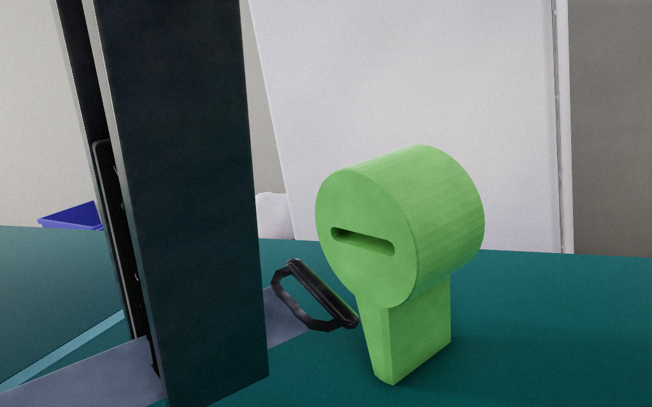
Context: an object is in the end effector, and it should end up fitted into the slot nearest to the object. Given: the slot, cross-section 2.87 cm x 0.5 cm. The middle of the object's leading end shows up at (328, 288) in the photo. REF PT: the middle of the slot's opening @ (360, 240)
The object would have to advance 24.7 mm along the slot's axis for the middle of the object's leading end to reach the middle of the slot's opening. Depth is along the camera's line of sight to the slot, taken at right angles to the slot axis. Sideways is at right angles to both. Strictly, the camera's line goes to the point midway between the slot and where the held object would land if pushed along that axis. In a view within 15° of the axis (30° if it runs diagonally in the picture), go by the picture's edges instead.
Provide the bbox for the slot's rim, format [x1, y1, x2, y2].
[331, 227, 394, 255]

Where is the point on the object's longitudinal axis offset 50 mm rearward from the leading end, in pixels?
(129, 384)

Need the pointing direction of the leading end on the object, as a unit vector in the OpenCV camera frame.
[0.79, -0.28, 0.55]

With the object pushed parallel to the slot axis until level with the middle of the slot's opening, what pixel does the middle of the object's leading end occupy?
(394, 253)

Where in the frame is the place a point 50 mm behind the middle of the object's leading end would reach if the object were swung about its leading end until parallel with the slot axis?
(132, 391)

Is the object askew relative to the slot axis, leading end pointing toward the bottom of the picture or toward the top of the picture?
Down

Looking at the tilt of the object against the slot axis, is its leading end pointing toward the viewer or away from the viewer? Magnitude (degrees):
Toward, 1°

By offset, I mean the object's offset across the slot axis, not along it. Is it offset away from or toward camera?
Toward

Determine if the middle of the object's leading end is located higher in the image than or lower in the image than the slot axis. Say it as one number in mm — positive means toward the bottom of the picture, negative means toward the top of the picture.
+7.7

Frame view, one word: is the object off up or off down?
down

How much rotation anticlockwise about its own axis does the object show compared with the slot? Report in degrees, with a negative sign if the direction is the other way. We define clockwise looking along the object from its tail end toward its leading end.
-23

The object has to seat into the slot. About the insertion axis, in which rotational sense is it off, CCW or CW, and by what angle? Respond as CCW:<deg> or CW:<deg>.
CW:23

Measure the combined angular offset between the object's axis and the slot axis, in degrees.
2°
